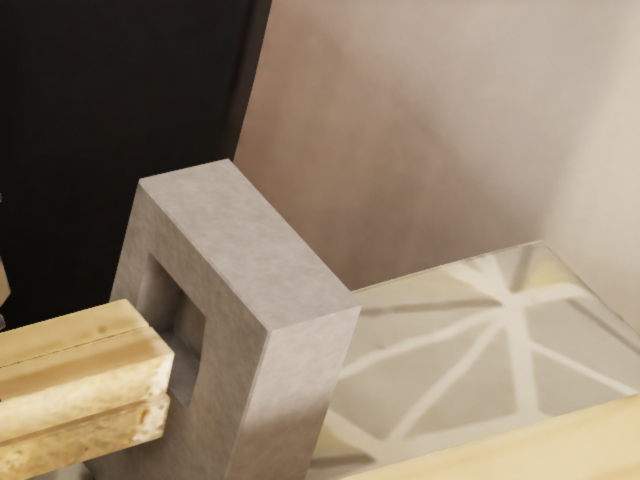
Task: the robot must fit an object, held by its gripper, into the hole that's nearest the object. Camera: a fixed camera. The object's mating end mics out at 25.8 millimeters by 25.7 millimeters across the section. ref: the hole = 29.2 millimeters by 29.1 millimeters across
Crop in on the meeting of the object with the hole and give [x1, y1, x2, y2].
[0, 90, 390, 480]
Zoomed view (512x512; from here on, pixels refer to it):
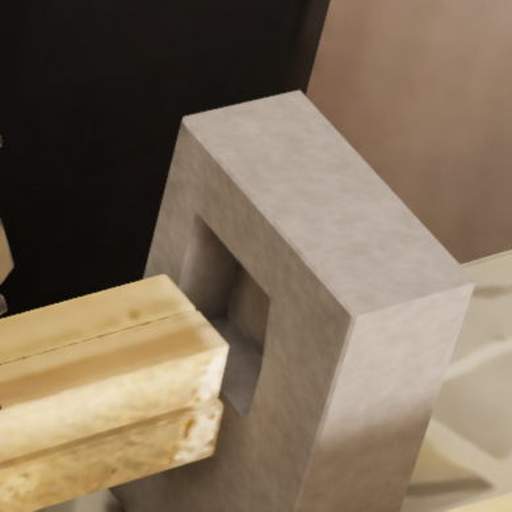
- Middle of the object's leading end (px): [191, 363]
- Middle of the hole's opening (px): [221, 316]
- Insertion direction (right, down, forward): [0.79, -0.21, 0.58]
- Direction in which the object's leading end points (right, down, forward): [0.80, -0.22, 0.56]
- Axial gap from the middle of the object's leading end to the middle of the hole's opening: 2.7 mm
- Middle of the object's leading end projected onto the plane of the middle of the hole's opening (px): [203, 359]
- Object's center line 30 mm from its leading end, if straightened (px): [57, 401]
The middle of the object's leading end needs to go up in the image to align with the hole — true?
Yes
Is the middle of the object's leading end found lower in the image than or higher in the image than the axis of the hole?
Lower
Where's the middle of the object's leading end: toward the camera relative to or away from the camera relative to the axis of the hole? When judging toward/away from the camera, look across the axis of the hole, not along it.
Away
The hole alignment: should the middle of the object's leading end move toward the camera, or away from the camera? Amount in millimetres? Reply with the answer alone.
Toward, 10.8 mm
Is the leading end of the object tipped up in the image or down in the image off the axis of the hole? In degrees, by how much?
Up, 0.4 degrees
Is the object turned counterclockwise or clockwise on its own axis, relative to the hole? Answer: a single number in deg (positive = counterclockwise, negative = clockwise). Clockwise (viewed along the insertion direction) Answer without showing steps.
2.8
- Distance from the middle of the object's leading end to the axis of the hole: 12.9 mm
